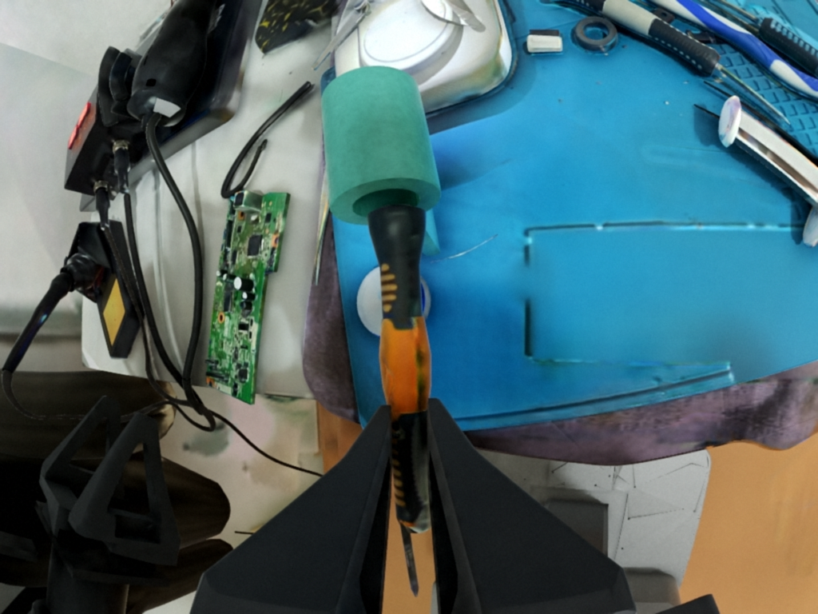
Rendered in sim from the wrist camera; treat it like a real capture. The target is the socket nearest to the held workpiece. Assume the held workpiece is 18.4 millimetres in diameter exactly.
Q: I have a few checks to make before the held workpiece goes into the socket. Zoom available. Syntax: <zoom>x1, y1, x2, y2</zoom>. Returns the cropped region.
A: <zoom>240, 170, 520, 450</zoom>
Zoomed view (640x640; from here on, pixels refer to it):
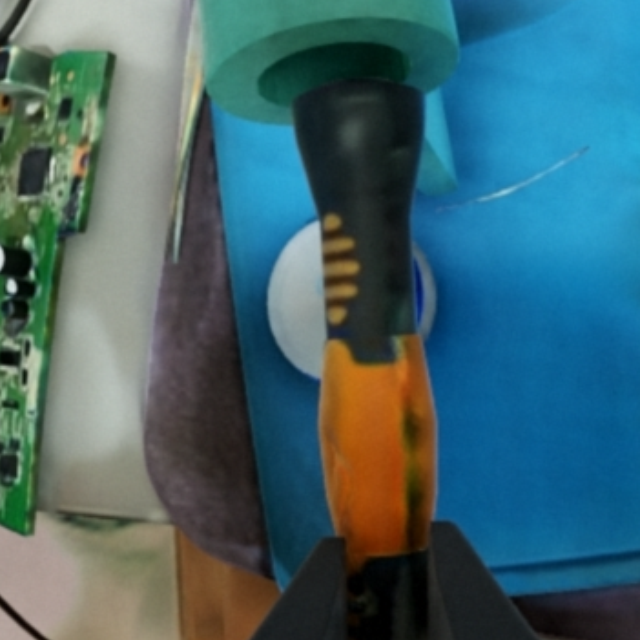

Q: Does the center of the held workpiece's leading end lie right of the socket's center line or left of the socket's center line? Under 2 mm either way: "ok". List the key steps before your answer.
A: Leading end at (357, 88), socket at (334, 77)
Gap along the axis ≈ 1.3 mm
Pushed straight in, it lands at (356, 79)
Its miss has a component of 21.3 px right
Scale that way ≈ 7.45 px/mm
Offset = 21.3 / 7.45 = 2.9 mm
Final answer: right

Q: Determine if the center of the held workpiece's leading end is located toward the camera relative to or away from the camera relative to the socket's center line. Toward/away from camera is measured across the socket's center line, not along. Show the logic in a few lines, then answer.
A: Leading end at (357, 88), socket at (334, 77)
Gap along the axis ≈ 1.3 mm
Pushed straight in, it lands at (356, 79)
Its miss has a component of 4.7 px away from the camera
Scale that way ≈ 2.99 px/mm
Offset = 4.7 / 2.99 = 1.6 mm
Final answer: away

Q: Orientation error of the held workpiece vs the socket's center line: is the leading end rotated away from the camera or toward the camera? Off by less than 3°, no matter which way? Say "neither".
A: toward
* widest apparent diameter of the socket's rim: 158 px
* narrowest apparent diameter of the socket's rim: 64 px
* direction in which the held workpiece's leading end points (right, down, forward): [-0.06, -1.00, 0.04]
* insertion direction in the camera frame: [-0.15, -0.98, 0.15]
